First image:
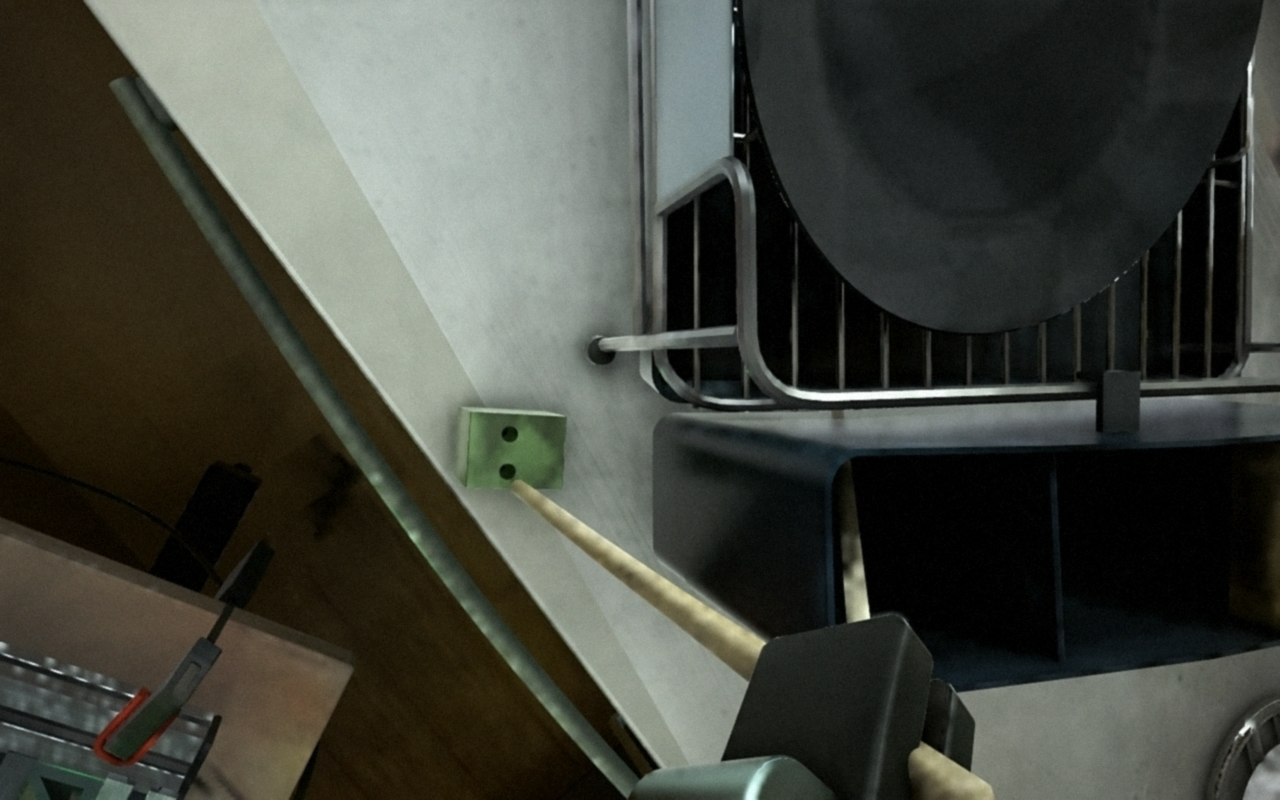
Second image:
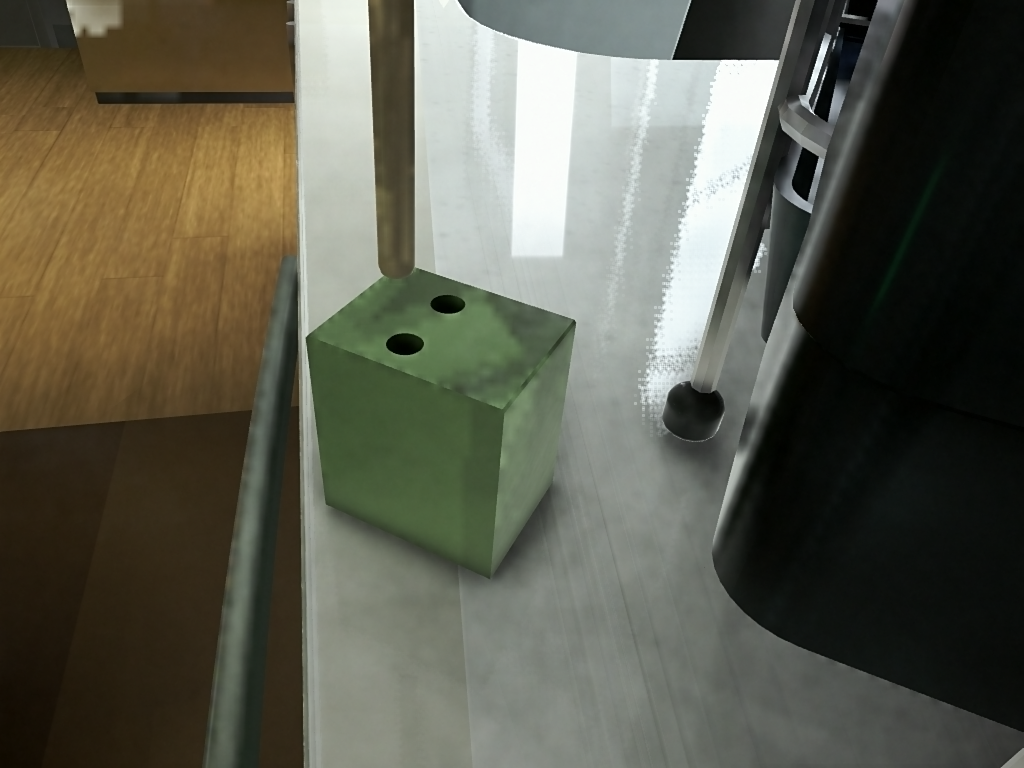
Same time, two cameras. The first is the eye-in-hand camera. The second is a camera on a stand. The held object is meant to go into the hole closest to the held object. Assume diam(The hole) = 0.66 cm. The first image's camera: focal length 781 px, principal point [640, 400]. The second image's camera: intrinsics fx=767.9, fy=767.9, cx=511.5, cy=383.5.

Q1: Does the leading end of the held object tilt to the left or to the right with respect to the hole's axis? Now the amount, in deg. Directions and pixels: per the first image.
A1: left, 1°
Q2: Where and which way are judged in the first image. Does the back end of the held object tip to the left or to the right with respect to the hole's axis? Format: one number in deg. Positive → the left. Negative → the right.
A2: -1
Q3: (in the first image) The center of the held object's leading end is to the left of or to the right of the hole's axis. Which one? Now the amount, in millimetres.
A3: right, 0.9 mm
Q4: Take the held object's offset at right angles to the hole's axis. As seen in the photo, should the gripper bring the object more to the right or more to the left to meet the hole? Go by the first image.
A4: It should bring it more to the left.
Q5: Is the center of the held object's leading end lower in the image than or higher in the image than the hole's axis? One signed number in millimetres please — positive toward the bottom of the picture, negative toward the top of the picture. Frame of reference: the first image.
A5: +3.8
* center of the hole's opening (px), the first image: [507, 471]
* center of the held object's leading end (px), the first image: [517, 486]
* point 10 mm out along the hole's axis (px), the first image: [511, 474]
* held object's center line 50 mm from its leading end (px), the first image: [546, 507]
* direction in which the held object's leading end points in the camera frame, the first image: [-0.34, -0.03, 0.94]
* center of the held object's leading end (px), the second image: [396, 273]
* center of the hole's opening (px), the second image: [405, 344]
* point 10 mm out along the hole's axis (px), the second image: [404, 296]
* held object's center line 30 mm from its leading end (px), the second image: [393, 81]
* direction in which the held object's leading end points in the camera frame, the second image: [-0.08, 0.77, 0.63]
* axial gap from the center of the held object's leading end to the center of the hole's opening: 16.8 mm
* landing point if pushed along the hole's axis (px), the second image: [399, 356]
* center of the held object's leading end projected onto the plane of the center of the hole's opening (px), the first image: [509, 480]
